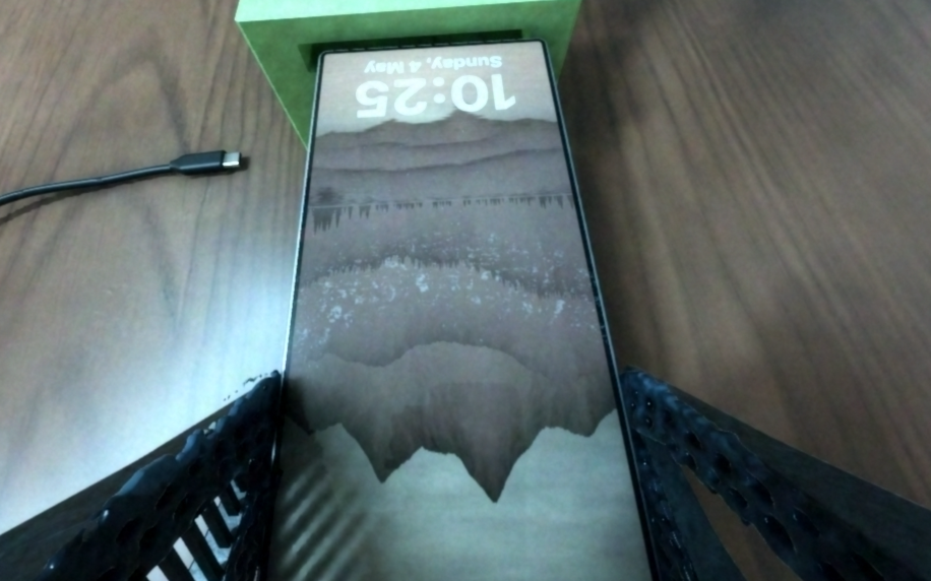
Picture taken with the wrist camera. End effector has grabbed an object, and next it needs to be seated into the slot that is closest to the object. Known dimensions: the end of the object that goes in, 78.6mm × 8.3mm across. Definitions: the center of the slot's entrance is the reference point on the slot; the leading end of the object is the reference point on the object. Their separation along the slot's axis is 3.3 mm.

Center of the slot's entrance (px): [414, 51]
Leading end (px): [434, 53]

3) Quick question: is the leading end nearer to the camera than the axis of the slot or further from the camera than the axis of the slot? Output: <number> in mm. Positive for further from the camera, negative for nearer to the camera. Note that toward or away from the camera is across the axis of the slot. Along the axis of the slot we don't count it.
-2.0

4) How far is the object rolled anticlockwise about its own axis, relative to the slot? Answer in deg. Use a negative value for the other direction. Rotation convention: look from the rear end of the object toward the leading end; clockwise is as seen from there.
-0.8
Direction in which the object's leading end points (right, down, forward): [-0.02, -0.92, 0.38]
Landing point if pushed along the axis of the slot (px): [434, 46]
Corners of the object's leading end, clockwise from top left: [324, 47], [545, 36], [539, 58], [331, 68]
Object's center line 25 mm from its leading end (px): [435, 106]

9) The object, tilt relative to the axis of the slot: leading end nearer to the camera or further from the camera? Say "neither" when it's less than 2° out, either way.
neither
